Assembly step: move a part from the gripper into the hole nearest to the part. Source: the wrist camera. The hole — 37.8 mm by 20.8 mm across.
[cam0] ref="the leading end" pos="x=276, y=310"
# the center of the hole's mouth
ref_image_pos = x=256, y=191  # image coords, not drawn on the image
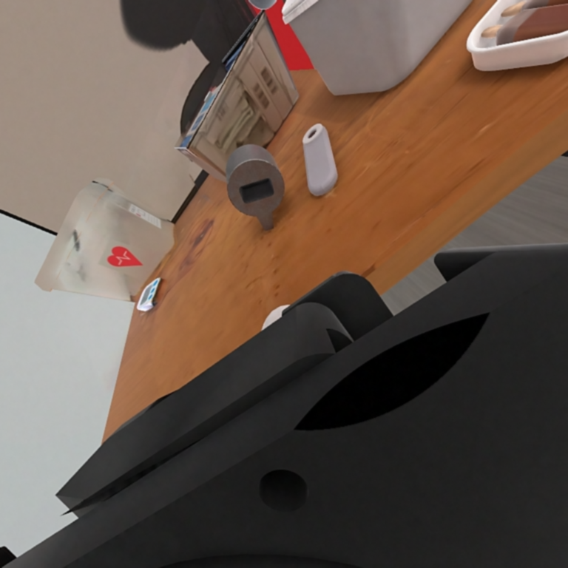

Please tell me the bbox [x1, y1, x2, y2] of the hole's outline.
[237, 177, 274, 204]
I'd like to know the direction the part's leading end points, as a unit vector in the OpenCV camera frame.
[-0.49, -0.78, 0.38]
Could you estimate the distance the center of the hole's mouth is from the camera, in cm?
24.5 cm
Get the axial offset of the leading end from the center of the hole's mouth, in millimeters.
155.7
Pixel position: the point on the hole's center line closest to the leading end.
x=287, y=307
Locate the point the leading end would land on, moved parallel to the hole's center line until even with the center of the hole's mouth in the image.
x=250, y=193
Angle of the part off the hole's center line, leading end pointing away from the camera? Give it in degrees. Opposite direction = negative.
-12
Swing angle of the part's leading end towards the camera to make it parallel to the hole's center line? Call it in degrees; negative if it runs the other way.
-12
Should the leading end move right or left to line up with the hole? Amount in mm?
7.7 mm right
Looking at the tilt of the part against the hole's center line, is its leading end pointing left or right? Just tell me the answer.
left
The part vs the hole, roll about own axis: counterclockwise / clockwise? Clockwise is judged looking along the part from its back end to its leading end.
clockwise
